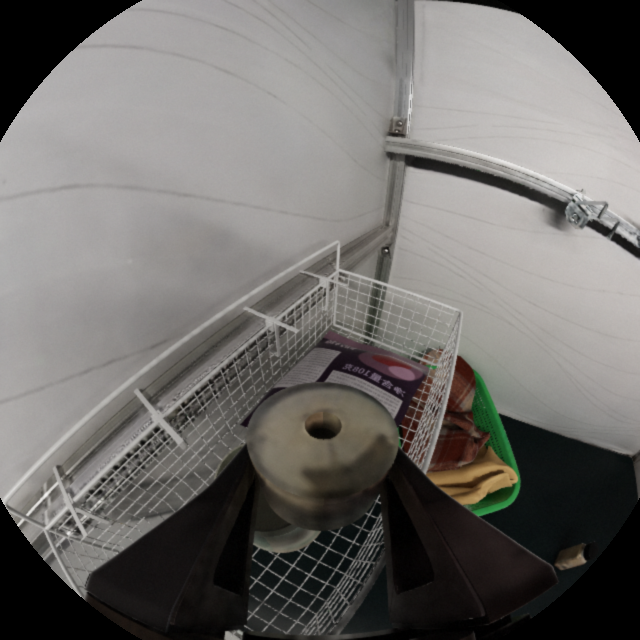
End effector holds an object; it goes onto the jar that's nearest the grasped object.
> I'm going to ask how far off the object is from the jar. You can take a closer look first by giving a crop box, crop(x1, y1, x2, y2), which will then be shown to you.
crop(140, 310, 470, 640)
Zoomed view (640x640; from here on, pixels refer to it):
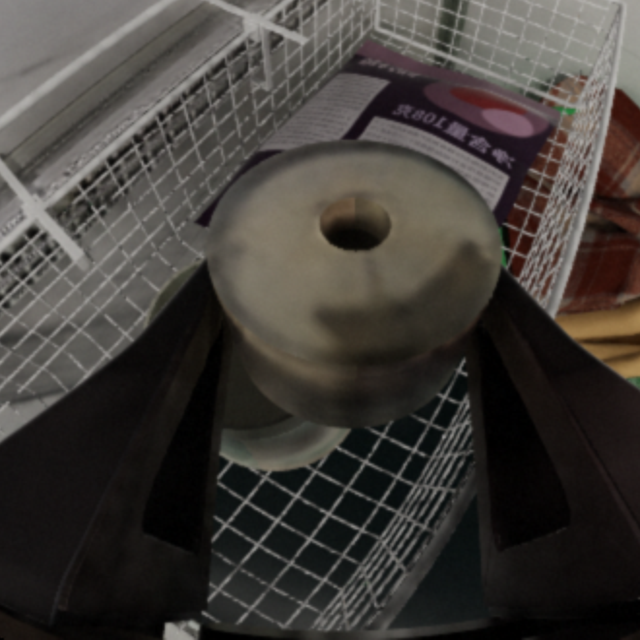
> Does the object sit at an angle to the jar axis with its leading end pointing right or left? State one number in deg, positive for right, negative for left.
-3
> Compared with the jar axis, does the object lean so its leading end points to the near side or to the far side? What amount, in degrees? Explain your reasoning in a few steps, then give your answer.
Leading end at (350, 325)
30 mm back along its center line: (354, 245)
If it were straight, that would be at (355, 274)
The difference has a component of 30.1 px to the far side
At about 5.2 px/mm, that's 30.1 / 5.2 = 5.8 mm
Its tail end leans asin(5.8 / 30) = 11° that way, so its leading end points to the near side
Answer: Near side, 11°
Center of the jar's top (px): (237, 335)
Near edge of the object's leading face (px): (390, 422)
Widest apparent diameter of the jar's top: 195 px
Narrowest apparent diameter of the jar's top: 179 px
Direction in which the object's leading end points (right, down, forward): [-0.02, 0.90, 0.43]
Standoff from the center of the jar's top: 5.9 mm
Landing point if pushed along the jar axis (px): (349, 332)
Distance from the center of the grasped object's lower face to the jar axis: 25.8 mm
